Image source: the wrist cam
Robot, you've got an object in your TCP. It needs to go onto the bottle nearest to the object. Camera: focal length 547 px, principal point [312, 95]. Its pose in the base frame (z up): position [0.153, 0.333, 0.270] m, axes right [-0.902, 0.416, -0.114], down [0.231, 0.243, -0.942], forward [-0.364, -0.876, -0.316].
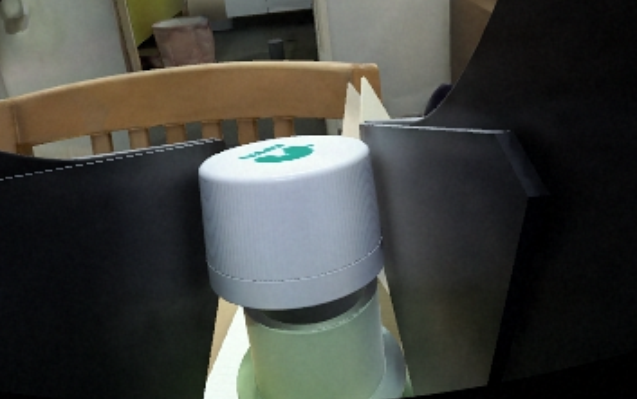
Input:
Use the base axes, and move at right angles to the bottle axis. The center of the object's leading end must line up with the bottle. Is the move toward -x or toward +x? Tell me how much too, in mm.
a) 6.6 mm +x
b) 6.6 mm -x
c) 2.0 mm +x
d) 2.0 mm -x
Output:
d

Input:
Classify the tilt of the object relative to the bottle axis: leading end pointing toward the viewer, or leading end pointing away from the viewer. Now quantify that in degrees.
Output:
11 degrees toward

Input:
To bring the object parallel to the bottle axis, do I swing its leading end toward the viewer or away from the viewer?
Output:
away

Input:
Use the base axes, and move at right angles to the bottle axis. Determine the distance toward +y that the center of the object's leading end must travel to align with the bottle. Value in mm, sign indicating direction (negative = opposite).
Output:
-1.0

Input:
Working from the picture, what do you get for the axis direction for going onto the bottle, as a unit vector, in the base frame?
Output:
[0.00, 0.00, -1.00]

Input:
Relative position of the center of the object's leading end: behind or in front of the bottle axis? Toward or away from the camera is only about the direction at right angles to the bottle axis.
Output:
in front

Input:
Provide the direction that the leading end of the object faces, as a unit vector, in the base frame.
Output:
[0.08, 0.18, -0.98]
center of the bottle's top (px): [308, 282]
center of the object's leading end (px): [297, 265]
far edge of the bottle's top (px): [302, 243]
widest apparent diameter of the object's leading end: 176 px
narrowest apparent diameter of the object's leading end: 75 px
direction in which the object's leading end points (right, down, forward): [0.12, 0.99, 0.12]
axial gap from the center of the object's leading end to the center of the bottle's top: 5.1 mm
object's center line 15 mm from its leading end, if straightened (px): [286, 190]
